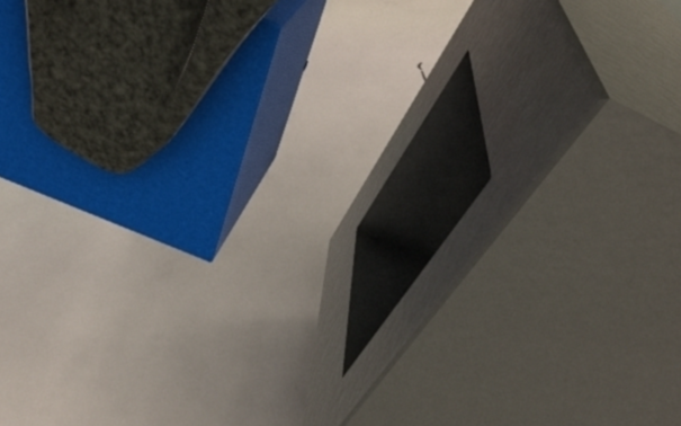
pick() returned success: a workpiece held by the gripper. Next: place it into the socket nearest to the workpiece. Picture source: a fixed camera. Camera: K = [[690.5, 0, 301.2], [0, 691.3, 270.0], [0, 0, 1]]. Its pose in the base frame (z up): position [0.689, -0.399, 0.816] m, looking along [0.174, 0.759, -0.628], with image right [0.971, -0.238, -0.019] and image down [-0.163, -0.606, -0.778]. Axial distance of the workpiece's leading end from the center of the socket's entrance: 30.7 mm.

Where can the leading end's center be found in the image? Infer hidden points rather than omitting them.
(280, 109)
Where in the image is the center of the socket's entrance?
(406, 209)
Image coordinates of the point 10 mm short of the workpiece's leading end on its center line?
(234, 91)
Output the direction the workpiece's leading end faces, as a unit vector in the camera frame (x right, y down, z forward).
[0.93, 0.38, 0.00]
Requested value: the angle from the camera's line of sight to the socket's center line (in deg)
74 deg
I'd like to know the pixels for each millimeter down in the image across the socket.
5.0
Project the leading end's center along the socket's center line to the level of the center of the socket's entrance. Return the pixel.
(412, 170)
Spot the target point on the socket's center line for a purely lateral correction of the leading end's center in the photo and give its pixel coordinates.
(266, 146)
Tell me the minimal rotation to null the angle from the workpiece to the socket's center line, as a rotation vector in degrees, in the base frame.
[5, 5, 7]
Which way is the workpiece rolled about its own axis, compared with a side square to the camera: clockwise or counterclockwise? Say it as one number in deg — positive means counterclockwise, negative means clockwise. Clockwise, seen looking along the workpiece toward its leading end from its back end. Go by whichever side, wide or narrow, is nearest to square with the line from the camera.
-26
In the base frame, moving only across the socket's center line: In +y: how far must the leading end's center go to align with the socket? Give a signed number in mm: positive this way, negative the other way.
-10.4
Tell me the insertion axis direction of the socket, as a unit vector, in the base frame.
[0.85, -0.32, -0.42]
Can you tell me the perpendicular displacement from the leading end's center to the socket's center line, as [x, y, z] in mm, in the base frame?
[-5.0, -10.4, -2.2]
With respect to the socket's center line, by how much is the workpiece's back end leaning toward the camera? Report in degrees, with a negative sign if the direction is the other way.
-10
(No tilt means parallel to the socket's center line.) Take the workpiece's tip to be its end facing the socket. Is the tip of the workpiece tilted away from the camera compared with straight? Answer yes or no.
no
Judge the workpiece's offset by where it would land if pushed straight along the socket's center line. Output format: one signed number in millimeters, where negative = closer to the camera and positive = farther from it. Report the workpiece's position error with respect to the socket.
8.9
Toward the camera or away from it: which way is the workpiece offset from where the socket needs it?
Away
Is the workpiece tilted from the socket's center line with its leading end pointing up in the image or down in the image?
Up
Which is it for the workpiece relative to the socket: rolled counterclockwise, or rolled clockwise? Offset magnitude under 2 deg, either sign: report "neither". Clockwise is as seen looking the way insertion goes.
neither
